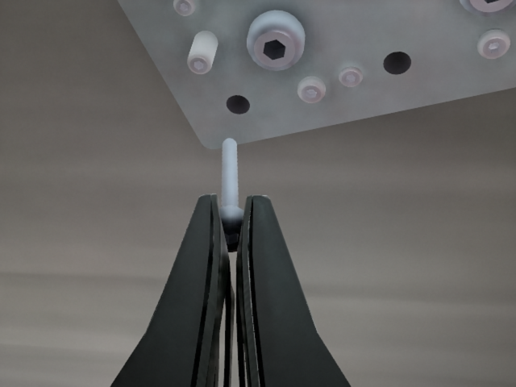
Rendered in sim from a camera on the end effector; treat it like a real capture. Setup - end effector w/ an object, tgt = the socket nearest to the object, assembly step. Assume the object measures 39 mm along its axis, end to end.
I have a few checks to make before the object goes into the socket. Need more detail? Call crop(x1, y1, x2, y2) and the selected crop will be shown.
crop(110, 80, 320, 290)
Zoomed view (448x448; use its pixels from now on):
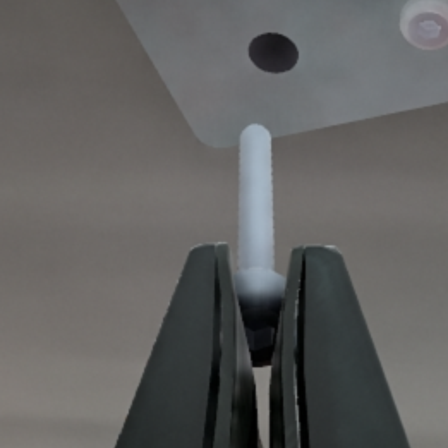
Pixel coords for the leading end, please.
[255, 135]
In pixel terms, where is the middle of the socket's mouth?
[273, 53]
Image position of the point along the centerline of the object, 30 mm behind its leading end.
[256, 277]
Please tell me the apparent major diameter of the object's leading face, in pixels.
31 px
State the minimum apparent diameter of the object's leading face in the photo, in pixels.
28 px
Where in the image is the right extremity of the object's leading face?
[270, 138]
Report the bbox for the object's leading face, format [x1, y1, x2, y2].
[239, 121, 270, 149]
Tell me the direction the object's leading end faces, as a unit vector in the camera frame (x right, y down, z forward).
[-0.04, -0.50, 0.86]
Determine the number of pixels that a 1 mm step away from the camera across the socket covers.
6.7
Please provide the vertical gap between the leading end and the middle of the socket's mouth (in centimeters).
1.23 cm
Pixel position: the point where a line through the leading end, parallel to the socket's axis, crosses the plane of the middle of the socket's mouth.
[270, 66]
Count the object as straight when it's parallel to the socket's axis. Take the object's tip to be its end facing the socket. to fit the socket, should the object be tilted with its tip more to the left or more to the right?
right
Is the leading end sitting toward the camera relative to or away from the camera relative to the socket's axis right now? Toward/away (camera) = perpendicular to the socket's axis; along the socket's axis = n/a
away
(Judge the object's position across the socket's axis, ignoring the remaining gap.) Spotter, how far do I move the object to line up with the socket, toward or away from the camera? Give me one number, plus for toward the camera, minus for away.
+2.0 mm
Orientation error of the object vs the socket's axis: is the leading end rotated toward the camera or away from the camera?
away
